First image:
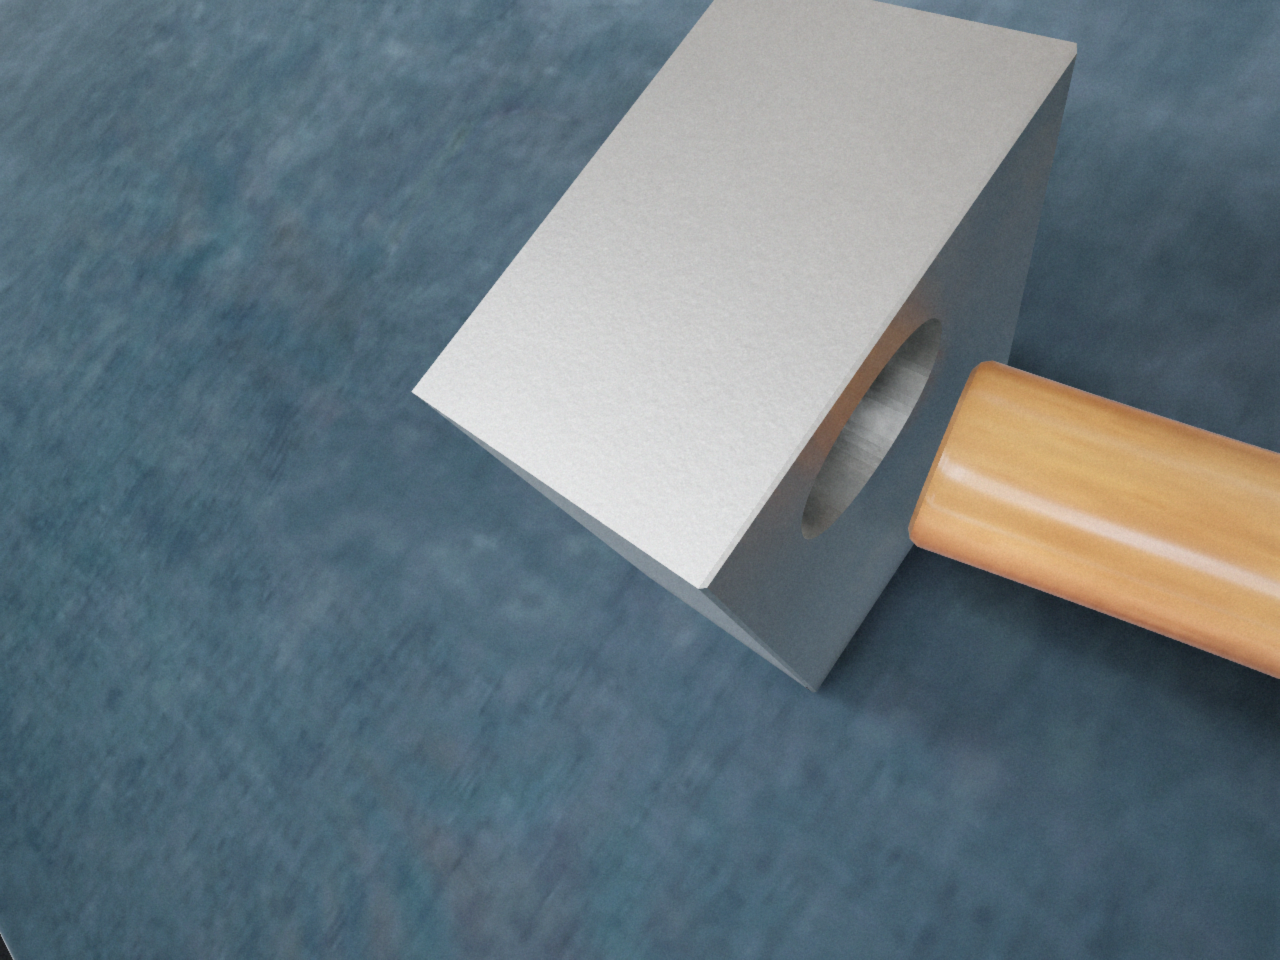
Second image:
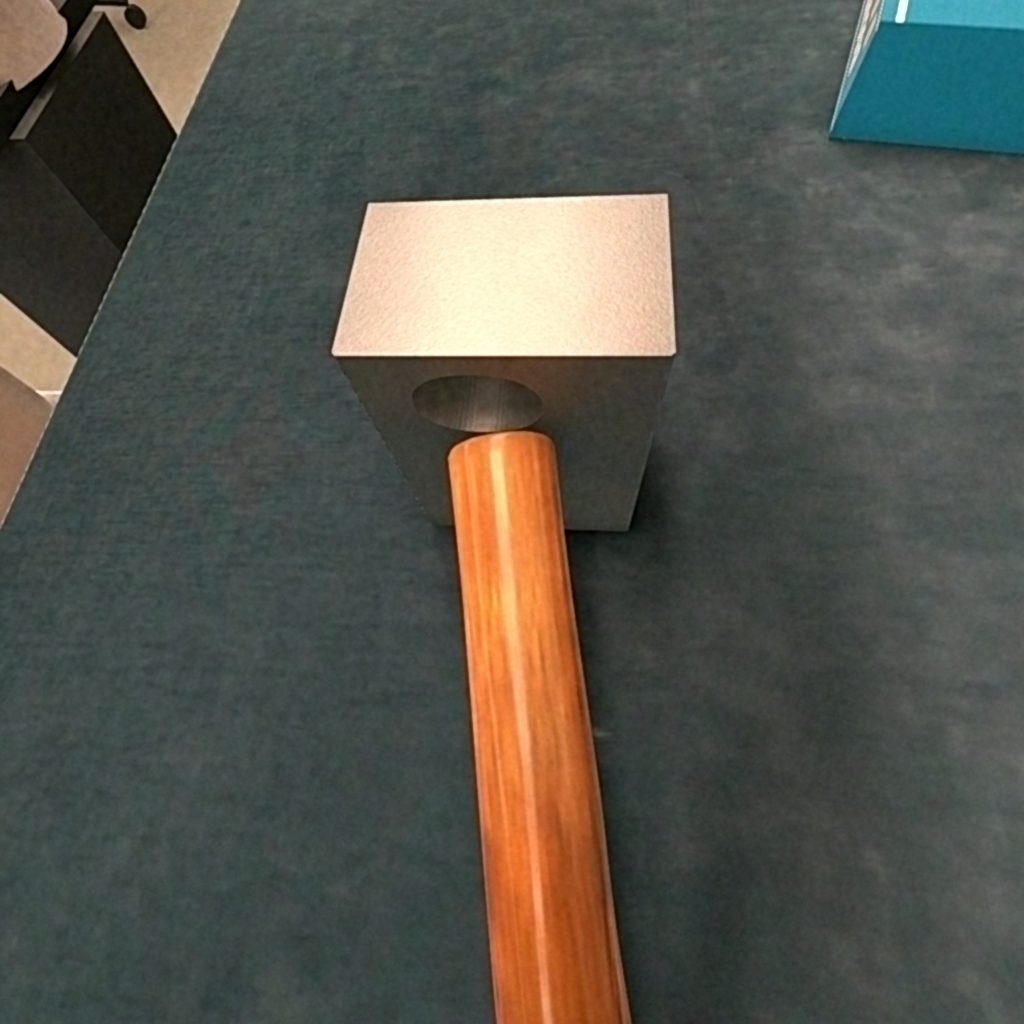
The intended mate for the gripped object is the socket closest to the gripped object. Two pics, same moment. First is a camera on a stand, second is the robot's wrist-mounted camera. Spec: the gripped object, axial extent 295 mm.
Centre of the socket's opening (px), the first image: [873, 432]
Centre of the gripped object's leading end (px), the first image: [939, 449]
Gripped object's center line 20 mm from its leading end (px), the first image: [1092, 499]
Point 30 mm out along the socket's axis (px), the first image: [1105, 547]
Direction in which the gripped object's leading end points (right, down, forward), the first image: [-0.87, -0.35, 0.36]
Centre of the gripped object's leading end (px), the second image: [500, 447]
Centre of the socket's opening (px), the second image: [477, 405]
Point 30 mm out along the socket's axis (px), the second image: [465, 512]
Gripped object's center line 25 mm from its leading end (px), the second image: [511, 535]
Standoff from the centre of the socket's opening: 0.007 m
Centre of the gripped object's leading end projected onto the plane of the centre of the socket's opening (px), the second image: [502, 426]
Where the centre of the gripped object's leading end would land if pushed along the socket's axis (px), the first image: [897, 428]
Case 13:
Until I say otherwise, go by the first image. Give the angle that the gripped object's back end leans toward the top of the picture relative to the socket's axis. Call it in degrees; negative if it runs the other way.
8
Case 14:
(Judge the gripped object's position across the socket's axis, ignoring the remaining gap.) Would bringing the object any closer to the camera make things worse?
No
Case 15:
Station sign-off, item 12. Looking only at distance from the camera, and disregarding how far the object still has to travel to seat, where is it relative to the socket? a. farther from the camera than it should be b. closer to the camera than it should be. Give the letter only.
a
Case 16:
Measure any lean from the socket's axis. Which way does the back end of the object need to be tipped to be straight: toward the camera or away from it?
The back end needs to be tipped toward the camera.
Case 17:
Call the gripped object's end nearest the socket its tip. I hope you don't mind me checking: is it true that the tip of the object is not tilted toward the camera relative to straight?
No
